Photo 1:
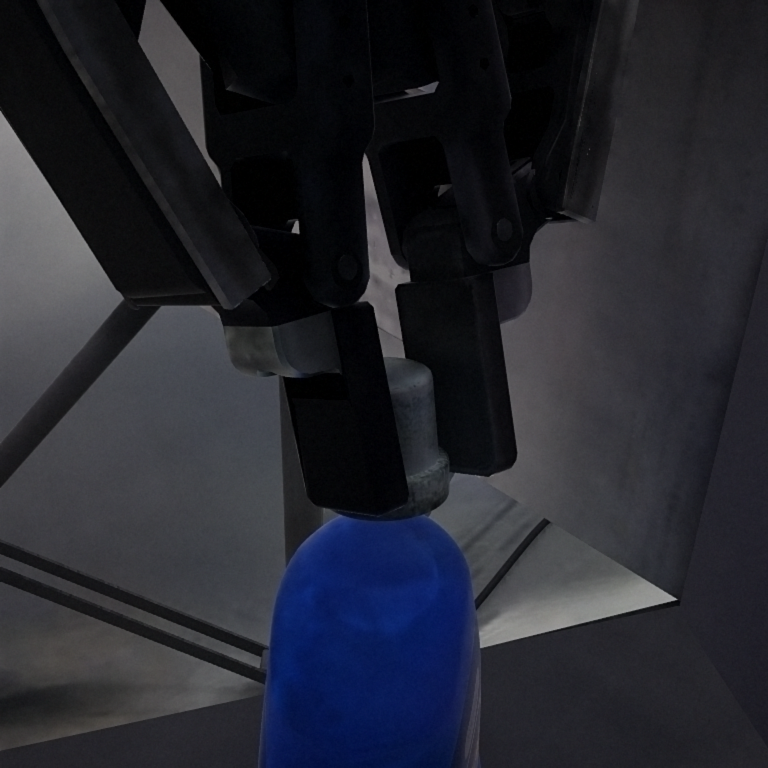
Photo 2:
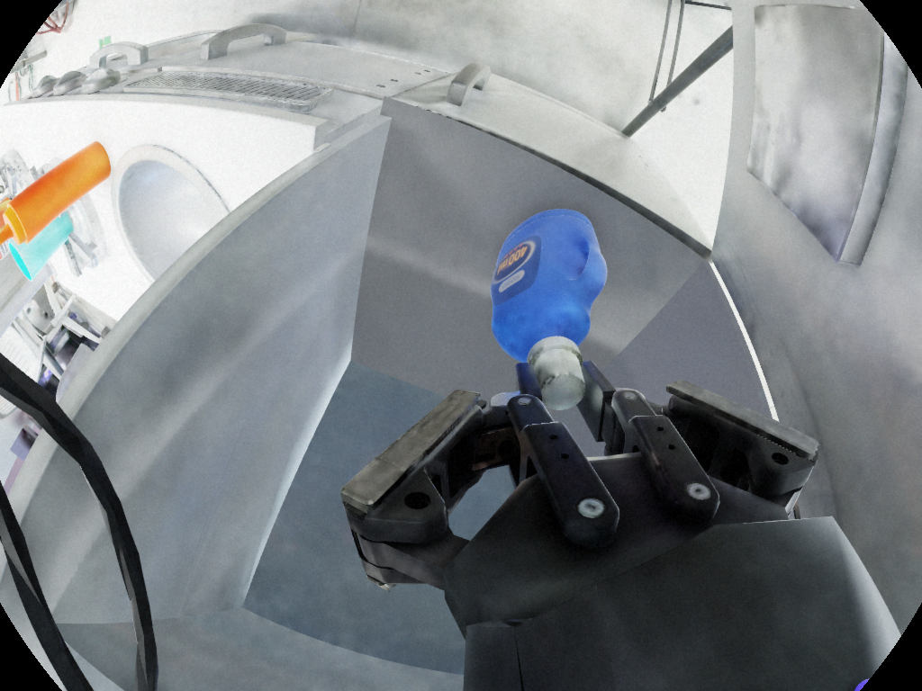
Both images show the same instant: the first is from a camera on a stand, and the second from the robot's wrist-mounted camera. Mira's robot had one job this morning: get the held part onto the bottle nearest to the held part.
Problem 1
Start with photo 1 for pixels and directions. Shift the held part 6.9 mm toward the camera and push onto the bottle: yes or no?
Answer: No. Swing the held part's back end 3° right and 18° toward the camera, pivoting on its leading end. Then make that move, and slide it straight on.
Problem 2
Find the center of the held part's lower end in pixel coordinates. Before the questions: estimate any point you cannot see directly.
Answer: (384, 492)
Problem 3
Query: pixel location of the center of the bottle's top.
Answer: (376, 545)
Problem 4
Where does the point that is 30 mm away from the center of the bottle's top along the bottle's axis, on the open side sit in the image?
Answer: (380, 428)
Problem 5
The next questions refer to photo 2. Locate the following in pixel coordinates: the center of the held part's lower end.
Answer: (553, 359)
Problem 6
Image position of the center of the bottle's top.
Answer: (542, 352)
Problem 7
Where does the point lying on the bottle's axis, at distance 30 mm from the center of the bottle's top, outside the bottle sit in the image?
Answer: (538, 403)
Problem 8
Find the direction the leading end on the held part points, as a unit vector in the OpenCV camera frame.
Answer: [0.05, -0.52, 0.85]
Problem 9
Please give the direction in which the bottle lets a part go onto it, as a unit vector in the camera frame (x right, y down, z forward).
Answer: [0.20, -0.72, 0.66]
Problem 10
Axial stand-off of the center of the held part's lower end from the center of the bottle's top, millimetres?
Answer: 7.6 mm
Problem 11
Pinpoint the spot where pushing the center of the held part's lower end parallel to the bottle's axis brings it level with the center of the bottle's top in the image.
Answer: (554, 347)
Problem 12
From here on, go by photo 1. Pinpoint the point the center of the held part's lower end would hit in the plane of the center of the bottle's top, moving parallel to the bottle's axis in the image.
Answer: (383, 520)
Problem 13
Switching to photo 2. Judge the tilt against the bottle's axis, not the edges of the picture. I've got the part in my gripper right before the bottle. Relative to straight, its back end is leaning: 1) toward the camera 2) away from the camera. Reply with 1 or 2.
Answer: 1
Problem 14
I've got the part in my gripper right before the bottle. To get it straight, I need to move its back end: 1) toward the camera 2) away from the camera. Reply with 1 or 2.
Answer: 2
